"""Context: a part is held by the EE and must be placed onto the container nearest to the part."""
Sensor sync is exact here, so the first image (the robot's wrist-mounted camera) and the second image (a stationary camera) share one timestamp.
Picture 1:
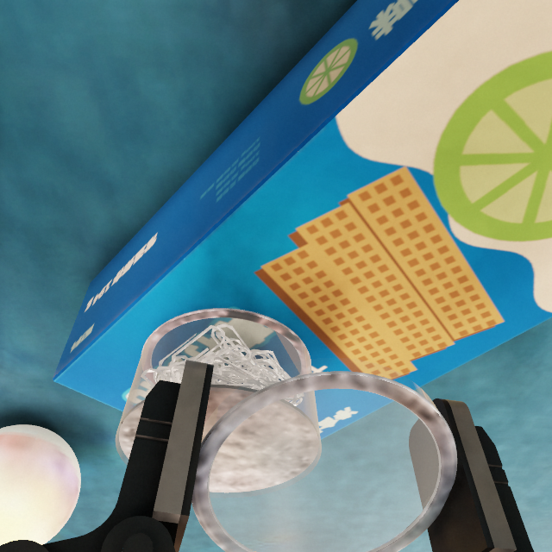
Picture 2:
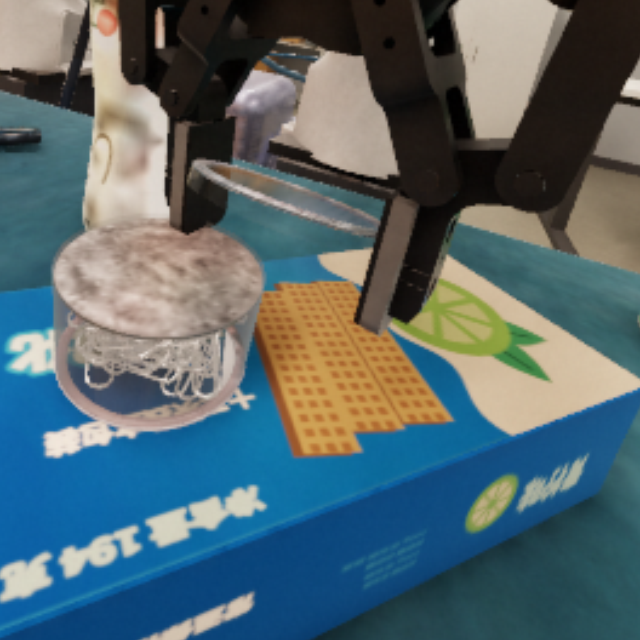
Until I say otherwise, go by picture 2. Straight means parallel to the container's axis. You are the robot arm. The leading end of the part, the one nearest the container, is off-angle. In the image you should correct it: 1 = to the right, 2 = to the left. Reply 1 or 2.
1

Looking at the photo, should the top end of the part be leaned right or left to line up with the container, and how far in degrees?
Left, 10°

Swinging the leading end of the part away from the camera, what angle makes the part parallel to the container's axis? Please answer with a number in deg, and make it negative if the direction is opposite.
+15

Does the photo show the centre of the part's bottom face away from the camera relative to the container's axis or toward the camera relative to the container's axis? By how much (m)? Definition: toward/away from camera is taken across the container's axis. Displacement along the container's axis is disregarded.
0.0101 m away

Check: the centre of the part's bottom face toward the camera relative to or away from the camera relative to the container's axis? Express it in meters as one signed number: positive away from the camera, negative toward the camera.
+0.0101

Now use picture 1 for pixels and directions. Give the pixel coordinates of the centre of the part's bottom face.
(321, 465)

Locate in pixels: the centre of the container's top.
(219, 446)

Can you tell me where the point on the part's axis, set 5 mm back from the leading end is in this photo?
(325, 482)

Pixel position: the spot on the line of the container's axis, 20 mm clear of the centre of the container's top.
(213, 517)

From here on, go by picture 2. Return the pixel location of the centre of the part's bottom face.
(285, 213)

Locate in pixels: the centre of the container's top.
(162, 266)

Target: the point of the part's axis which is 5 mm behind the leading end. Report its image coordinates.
(290, 197)

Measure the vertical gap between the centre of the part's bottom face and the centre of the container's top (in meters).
0.0168

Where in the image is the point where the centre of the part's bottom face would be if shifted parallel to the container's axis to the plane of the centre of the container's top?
(275, 263)

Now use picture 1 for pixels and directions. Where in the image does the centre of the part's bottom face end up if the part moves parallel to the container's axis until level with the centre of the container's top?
(317, 404)

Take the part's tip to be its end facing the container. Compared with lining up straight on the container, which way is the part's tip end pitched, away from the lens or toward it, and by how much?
Away from the lens, 18°

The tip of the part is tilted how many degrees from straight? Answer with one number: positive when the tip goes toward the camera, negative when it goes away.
-18°

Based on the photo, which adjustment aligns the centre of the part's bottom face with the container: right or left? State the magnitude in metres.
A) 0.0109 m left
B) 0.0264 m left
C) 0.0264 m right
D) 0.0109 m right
B

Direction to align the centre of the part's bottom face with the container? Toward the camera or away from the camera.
Away

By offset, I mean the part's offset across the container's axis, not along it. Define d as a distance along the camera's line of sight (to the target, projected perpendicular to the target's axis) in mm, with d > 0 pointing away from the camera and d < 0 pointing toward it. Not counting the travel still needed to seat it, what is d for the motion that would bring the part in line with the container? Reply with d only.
21.4
